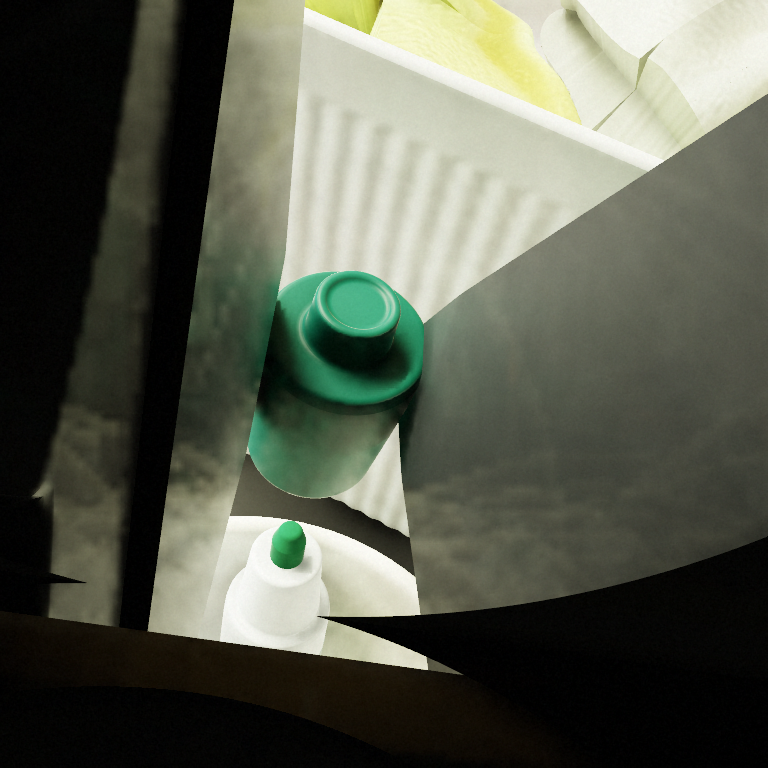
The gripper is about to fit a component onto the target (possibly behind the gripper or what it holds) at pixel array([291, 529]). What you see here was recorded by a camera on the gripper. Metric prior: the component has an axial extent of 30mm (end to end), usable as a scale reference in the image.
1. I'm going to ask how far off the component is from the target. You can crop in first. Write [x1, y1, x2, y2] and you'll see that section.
[130, 230, 520, 620]
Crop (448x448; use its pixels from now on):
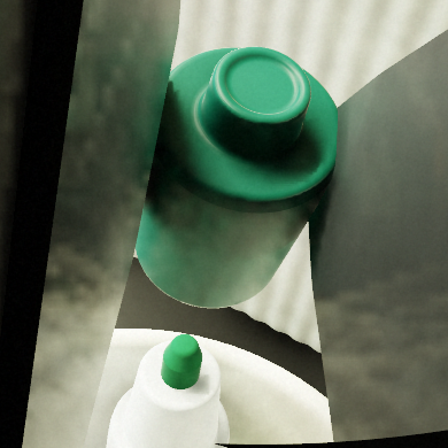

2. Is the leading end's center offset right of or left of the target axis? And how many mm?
0 mm

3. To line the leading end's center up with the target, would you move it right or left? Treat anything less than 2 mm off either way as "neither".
neither

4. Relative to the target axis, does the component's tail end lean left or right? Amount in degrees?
3° right

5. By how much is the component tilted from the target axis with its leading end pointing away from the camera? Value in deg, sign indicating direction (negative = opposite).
1

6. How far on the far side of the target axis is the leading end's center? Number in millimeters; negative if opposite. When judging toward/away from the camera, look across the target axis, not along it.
3

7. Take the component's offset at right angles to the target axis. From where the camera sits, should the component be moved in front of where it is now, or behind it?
in front
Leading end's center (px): [207, 245]
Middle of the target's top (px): [185, 344]
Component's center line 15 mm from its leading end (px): [230, 170]
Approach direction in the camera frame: [-0.17, 0.59, 0.79]
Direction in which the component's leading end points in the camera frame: [-0.22, 0.57, 0.79]
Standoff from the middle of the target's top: 20 mm
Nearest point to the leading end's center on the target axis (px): [201, 265]
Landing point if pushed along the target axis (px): [191, 325]
